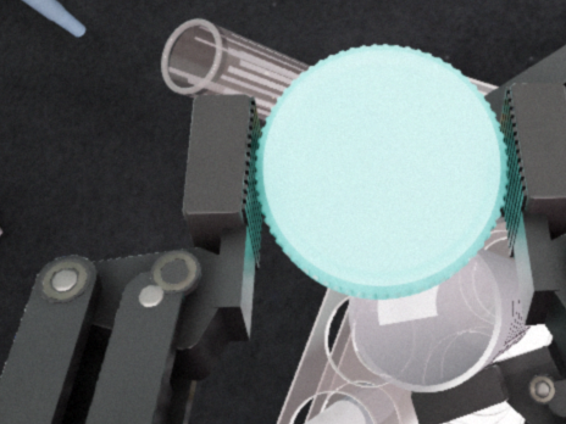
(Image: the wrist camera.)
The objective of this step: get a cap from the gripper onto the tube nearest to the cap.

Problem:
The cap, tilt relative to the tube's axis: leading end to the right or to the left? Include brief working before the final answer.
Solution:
Leading end at [381, 177]
10 mm back along its center line: [382, 168]
If it were straight, that would be at [364, 168]
The difference has a component of 17.1 px to the right
At about 7.3 px/mm, that's 17.1 / 7.3 = 2.3 mm
Its rear end leans asin(2.3 / 10) = 13° that way, so its leading end points to the left
Answer: Left

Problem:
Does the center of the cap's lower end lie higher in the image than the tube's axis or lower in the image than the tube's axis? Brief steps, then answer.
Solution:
Leading end at [381, 177], tube at [423, 310]
Gap along the axis ≈ 36.7 mm
Pushed straight on, it lands at [427, 202]
Its miss has a component of 107.4 px toward the top of the picture
Scale that way ≈ 5.61 px/mm
Offset = 107.4 / 5.61 = 19.1 mm
Answer: Higher
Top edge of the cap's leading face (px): [383, 62]
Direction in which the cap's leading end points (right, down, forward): [-0.05, 0.23, 0.97]
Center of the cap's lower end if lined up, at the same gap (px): [375, 314]
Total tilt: 14°
